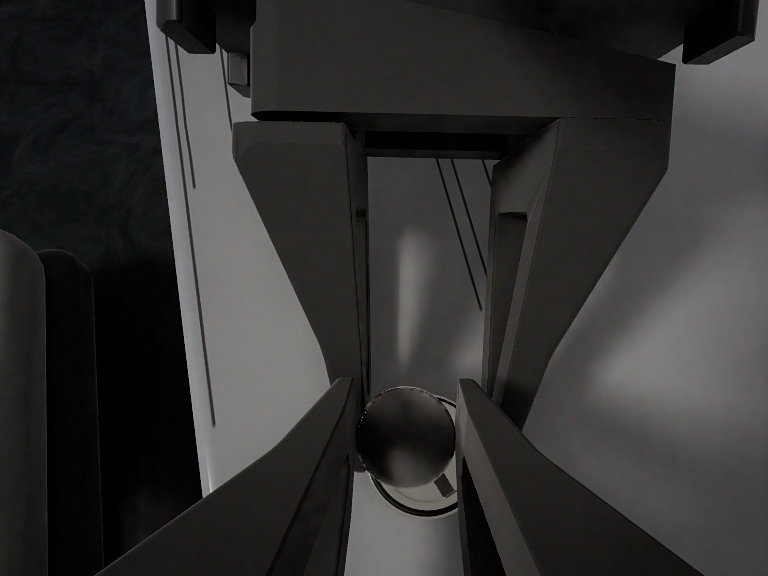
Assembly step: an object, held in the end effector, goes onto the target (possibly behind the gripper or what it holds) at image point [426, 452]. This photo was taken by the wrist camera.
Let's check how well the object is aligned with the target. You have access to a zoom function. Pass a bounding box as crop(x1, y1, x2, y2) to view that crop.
crop(270, 310, 510, 550)
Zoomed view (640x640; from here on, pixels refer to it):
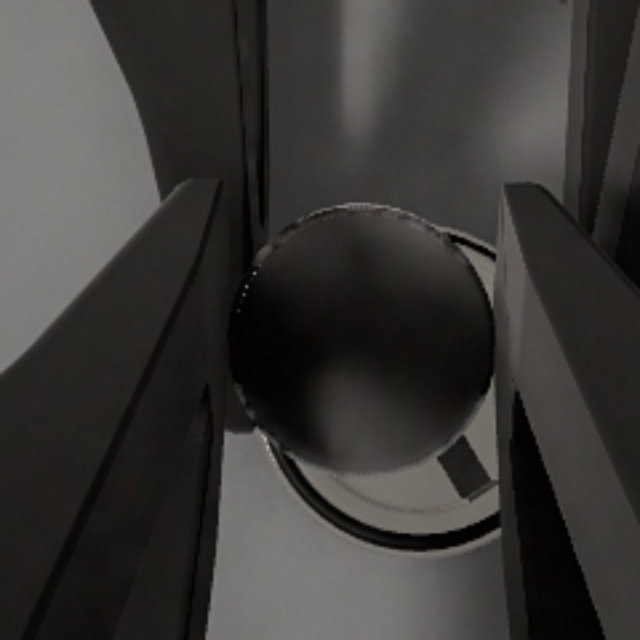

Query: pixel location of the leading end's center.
[361, 335]

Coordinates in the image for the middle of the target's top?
[417, 380]

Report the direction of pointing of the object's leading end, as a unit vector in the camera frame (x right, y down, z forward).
[0.03, 0.07, 1.00]

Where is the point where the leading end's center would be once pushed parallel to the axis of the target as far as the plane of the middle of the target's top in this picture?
[355, 357]

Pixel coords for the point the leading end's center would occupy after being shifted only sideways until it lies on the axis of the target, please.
[433, 361]

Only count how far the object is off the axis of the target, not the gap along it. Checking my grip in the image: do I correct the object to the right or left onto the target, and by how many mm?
Right, 5.4 mm

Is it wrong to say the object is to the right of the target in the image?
Yes

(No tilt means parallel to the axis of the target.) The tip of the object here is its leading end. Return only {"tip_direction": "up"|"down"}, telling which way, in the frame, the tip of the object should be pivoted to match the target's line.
{"tip_direction": "down"}

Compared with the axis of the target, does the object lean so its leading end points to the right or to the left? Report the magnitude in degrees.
right, 2 degrees

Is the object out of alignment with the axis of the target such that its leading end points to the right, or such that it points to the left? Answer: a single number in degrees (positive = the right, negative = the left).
+2

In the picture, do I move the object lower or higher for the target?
Move it lower in the picture.

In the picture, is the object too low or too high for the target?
It's too high in the picture.

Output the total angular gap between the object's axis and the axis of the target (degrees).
16 degrees
